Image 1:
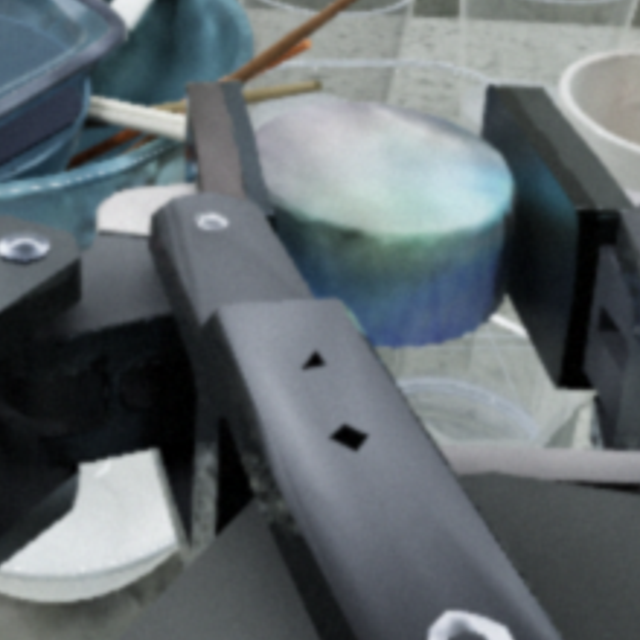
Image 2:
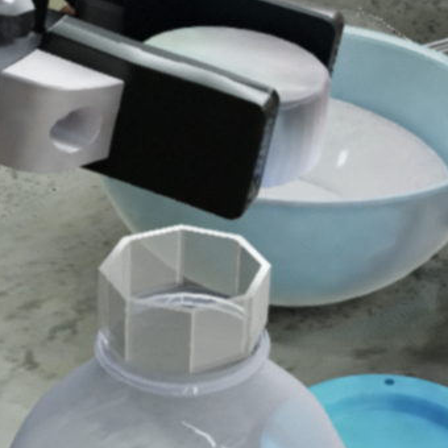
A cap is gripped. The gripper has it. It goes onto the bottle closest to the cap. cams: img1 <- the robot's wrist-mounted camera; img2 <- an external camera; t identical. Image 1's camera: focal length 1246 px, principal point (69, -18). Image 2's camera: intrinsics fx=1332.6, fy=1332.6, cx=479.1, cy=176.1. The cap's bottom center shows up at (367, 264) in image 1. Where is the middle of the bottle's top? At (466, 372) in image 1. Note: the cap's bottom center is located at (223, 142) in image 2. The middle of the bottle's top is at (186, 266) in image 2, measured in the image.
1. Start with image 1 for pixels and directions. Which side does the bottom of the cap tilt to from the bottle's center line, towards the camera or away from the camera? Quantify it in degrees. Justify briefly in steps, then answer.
If it were straight, the cap would be seen about 53° from end-on
It's seen about 56° from end-on
Its upper end leans 56 - 53 = 3° away from the camera, so its bottom points towards the camera
Answer: 3° towards
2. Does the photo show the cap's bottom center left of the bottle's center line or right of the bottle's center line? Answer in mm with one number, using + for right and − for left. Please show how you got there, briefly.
Bottom at (367, 264), bottle at (466, 372)
Gap along the axis ≈ 17.1 mm
Pushed straight on, it lands at (355, 366)
Its miss has a component of 111.6 px left
Scale that way ≈ 7.85 px/mm
Offset = 111.6 / 7.85 = 14.2 mm
Answer: -14.2
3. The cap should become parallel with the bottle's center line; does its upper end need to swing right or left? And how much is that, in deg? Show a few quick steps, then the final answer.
Bottom at (367, 264)
10 mm back along its center line: (375, 197)
If it were straight, that would be at (375, 199)
The difference has a component of 0.9 px left
At about 8.27 px/mm, that's 0.9 / 8.27 = 0.1 mm
Its upper end leans asin(0.1 / 10) = 1° that way, so its bottom points right
Answer: 1° right
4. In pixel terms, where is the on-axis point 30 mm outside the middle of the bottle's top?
(499, 185)
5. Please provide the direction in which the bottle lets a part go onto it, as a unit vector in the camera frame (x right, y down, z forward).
[0.01, 0.90, 0.43]
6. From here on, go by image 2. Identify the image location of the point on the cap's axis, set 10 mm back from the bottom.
(229, 91)
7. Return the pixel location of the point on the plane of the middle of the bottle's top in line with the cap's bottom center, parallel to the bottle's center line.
(219, 228)
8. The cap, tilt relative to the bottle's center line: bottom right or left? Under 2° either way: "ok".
left
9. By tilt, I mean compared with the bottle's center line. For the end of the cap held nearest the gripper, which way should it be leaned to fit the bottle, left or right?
left
